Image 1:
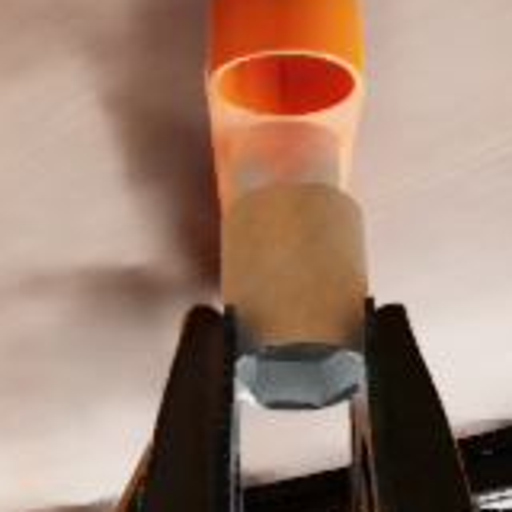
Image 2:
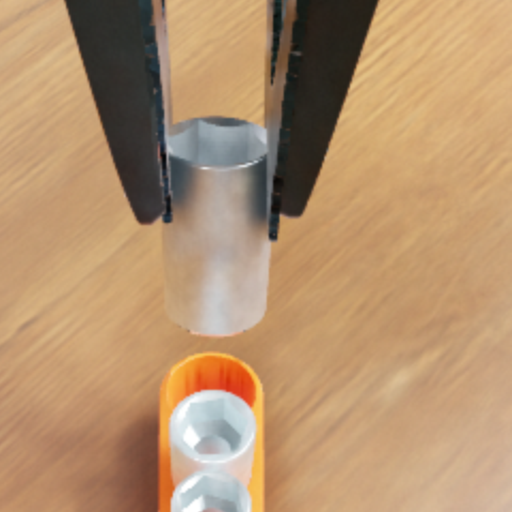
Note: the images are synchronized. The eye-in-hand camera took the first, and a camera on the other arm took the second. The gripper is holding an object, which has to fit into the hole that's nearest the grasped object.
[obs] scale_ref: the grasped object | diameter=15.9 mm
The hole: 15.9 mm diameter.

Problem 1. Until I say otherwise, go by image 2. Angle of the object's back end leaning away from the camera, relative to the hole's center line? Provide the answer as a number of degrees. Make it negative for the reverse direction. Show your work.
If it were straight, the object would be seen about 48° from end-on
It's seen about 63° from end-on
Its back end leans 63 - 48 = 15° away from the camera, so its leading end points towards the camera
Final answer: +15

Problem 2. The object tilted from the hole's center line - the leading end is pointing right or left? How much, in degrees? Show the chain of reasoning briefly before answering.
Leading end at [215, 309]
20 mm back along its center line: [218, 144]
If it were straight, that would be at [217, 168]
The difference has a component of 1.5 px right
At about 7.73 px/mm, that's 1.5 / 7.73 = 0.2 mm
Its back end leans asin(0.2 / 20) = 1° that way, so its leading end points left
Final answer: left, 1°
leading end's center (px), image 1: [292, 219]
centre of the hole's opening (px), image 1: [285, 86]
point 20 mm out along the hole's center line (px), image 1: [288, 246]
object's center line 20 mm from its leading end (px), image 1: [299, 374]
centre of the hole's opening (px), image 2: [211, 391]
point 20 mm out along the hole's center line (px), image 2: [212, 288]
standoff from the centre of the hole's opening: 16.7 mm
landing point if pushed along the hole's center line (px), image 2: [213, 393]
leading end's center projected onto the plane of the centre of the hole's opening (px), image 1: [289, 87]
